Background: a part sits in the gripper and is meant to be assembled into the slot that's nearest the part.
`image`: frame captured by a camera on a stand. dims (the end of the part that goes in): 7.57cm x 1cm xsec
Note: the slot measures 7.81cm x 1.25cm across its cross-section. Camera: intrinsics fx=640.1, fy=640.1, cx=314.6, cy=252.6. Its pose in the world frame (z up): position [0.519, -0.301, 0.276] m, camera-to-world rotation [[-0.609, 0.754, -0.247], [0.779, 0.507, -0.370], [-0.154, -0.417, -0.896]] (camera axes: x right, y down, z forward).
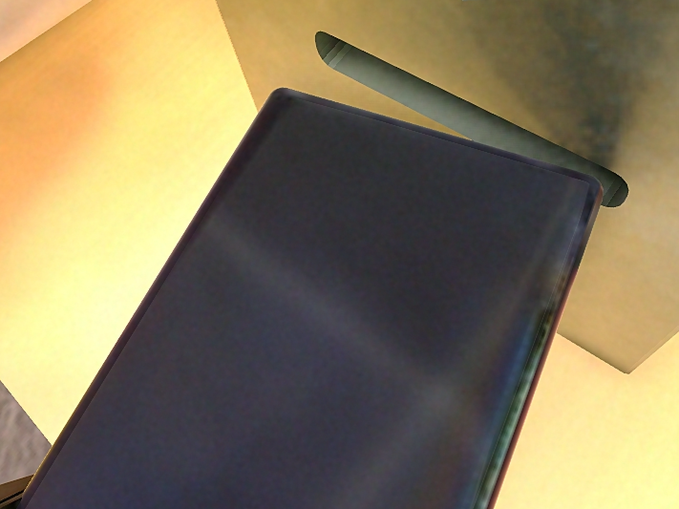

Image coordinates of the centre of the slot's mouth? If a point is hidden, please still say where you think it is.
[454, 113]
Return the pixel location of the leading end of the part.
[427, 133]
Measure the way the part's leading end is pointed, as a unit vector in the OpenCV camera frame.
[0.44, -0.83, 0.34]
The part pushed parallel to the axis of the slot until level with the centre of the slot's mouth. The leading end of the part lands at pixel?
[445, 110]
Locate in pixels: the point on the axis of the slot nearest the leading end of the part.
[436, 137]
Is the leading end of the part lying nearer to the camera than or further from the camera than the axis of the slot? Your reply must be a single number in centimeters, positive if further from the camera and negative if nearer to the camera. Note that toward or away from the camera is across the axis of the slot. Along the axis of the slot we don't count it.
0.13
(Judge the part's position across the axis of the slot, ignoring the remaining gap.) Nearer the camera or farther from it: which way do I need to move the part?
Nearer the camera.
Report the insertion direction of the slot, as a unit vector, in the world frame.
[-1.00, 0.00, 0.00]
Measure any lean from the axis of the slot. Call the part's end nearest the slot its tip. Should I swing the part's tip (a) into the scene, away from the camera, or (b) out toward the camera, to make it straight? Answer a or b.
b
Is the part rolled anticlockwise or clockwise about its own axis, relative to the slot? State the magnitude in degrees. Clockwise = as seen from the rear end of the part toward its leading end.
1.1° anticlockwise
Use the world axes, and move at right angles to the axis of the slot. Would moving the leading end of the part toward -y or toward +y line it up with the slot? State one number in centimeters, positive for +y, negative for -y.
0.23
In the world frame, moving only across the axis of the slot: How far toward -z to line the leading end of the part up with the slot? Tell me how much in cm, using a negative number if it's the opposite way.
-0.05
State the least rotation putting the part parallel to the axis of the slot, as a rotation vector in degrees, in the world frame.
[0, 2, -12]
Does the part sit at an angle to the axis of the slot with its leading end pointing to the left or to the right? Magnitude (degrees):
10.7° left
